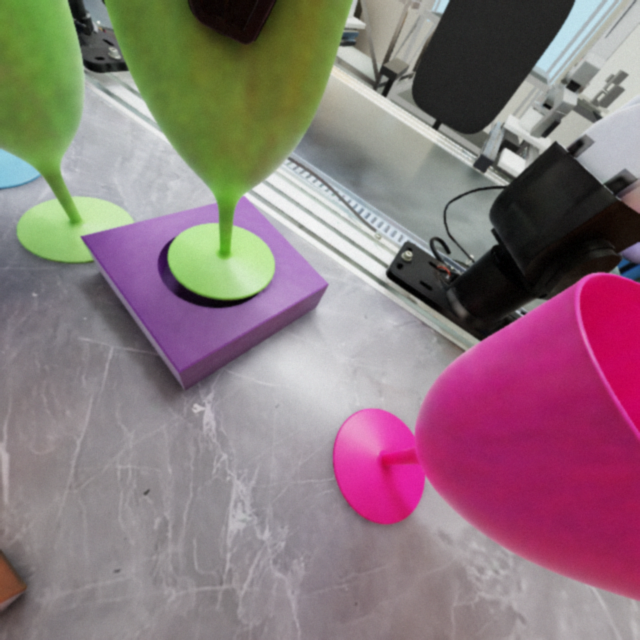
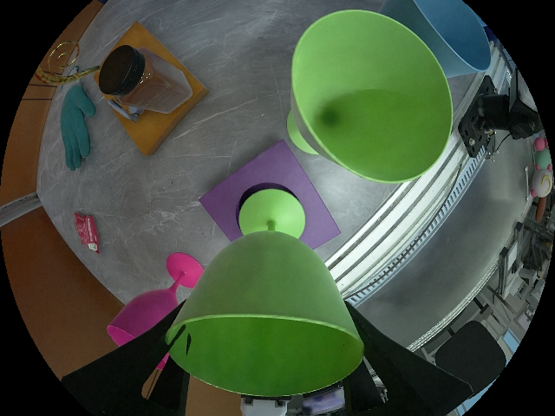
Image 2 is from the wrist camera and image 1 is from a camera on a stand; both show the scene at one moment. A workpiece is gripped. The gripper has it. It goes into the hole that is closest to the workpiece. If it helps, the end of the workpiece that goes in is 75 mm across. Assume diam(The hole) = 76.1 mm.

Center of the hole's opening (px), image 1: (216, 264)
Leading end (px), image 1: (224, 259)
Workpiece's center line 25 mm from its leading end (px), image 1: (225, 233)
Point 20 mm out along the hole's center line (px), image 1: (216, 245)
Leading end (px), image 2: (272, 221)
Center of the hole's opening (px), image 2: (268, 215)
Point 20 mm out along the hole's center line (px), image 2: (267, 222)
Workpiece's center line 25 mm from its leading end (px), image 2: (271, 230)
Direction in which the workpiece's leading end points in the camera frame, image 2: [0.00, -0.32, 0.95]
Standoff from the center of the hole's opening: 0.0022 m
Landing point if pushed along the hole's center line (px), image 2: (272, 220)
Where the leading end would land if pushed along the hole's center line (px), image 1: (224, 261)
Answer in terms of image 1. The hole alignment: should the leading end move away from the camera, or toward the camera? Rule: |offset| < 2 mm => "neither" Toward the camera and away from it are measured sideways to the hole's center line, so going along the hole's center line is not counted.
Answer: Toward
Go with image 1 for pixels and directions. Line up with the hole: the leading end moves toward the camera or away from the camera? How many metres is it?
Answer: 0.0038 m toward
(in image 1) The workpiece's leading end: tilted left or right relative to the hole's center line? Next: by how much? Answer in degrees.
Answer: 0°
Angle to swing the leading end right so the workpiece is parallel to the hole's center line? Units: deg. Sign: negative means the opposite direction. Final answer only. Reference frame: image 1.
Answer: 0
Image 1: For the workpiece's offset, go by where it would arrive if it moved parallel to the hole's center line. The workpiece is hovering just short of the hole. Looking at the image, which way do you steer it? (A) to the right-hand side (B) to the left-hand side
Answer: B
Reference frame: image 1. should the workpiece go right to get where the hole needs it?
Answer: no
